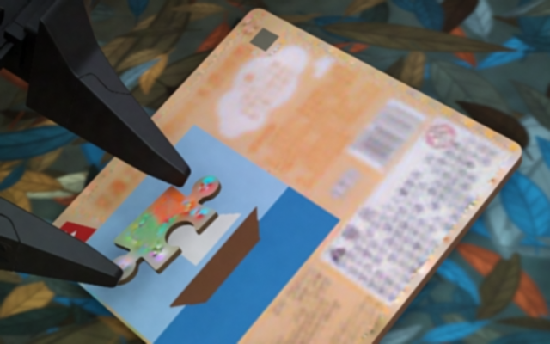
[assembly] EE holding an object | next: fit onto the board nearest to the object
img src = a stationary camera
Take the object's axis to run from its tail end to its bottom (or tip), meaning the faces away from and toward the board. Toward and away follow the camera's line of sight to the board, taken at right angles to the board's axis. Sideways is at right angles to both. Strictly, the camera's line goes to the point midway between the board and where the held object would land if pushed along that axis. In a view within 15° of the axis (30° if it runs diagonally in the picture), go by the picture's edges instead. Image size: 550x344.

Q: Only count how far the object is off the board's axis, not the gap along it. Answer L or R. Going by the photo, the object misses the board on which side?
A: L

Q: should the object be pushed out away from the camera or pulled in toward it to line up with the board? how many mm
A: pushed out away from the camera, 12 mm

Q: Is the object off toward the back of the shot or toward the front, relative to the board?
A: Toward the front

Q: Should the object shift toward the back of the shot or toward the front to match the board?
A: Toward the back

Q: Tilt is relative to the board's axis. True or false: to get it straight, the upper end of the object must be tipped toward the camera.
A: True

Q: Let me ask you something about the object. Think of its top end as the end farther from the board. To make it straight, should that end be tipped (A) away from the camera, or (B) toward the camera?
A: B
